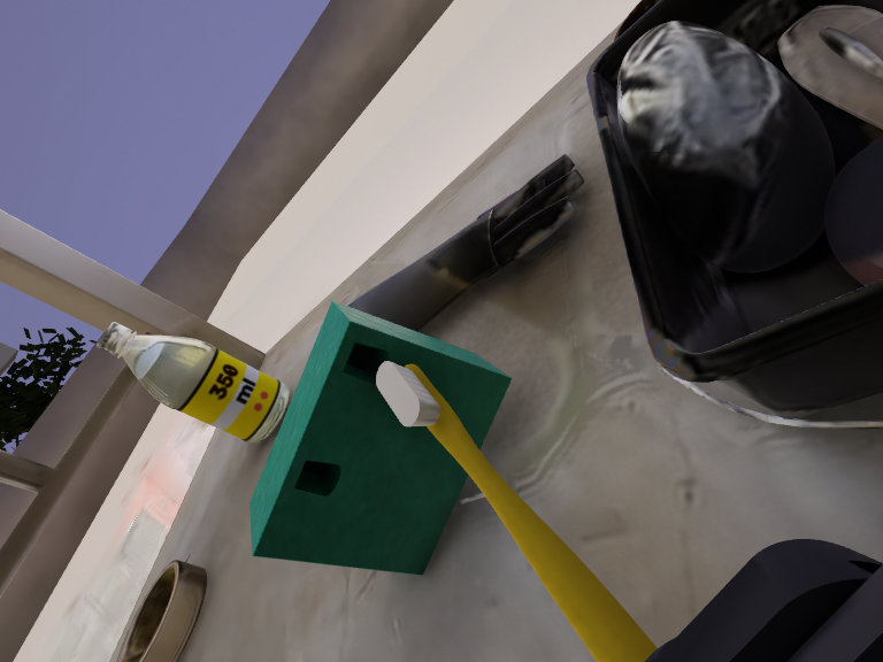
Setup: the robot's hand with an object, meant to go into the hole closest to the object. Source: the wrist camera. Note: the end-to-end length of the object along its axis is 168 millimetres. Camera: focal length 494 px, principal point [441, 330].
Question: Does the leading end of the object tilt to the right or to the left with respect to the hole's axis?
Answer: left
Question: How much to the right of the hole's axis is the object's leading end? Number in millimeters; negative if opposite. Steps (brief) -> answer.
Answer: Leading end at [393, 369], hole at [367, 363]
Gap along the axis ≈ 17.4 mm
Pushed straight in, it lands at [380, 355]
Its miss has a component of 13.4 px to the right
Scale that way ≈ 2.51 px/mm
Offset = 13.4 / 2.51 = 5.3 mm
So: 5.3
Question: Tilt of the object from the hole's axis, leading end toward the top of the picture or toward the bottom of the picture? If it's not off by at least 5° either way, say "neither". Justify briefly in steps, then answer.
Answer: Leading end at [393, 369]
50 mm back along its center line: [464, 465]
If it were straight, that would be at [446, 429]
The difference has a component of 44.7 px toward the bottom of the picture
At about 3.2 px/mm, that's 44.7 / 3.2 = 14.0 mm
Its tail end leans asin(14.0 / 50) = 16° that way, so its leading end points toward the top of the picture
So: up
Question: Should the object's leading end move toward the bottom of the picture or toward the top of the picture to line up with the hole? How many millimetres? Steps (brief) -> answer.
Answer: Leading end at [393, 369], hole at [367, 363]
Gap along the axis ≈ 17.4 mm
Pushed straight in, it lands at [380, 355]
Its miss has a component of 6.4 px toward the top of the picture
Scale that way ≈ 2.41 px/mm
Offset = 6.4 / 2.41 = 2.7 mm
So: down, 2.7 mm
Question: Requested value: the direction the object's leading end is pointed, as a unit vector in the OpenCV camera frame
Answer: [-0.48, -0.50, 0.72]
